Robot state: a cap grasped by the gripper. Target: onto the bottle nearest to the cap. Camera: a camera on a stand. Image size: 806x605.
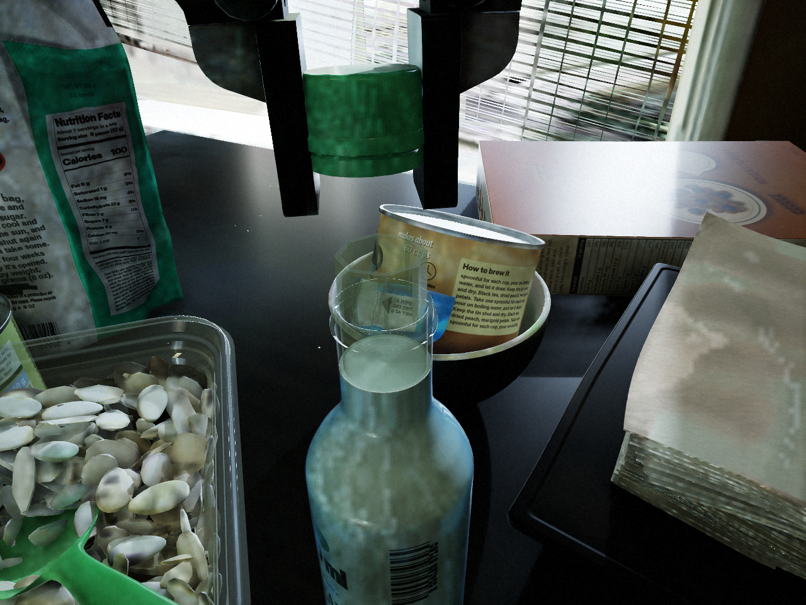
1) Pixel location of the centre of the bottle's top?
(380, 253)

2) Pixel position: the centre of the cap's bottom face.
(367, 162)

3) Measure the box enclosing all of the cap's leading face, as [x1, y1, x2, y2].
[308, 149, 426, 177]

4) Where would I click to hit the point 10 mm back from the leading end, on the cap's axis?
(363, 113)

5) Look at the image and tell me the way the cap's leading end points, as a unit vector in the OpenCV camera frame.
[0.04, 0.89, 0.46]

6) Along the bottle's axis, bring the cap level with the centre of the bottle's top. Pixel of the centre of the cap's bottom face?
(371, 242)

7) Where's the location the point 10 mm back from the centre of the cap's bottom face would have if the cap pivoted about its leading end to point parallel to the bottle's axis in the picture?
(364, 114)

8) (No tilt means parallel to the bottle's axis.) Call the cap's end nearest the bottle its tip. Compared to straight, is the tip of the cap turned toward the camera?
Yes

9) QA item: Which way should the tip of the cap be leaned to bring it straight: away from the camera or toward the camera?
The tip should be leaned 6° away from the camera.

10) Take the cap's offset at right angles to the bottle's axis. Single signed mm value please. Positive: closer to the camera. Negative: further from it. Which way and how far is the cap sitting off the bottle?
-5

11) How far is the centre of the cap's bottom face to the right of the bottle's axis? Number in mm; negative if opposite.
-2

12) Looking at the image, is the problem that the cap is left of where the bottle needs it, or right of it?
It's left of it.

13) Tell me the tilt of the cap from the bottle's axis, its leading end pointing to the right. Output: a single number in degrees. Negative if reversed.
+1

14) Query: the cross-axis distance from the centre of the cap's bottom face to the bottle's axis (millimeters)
6
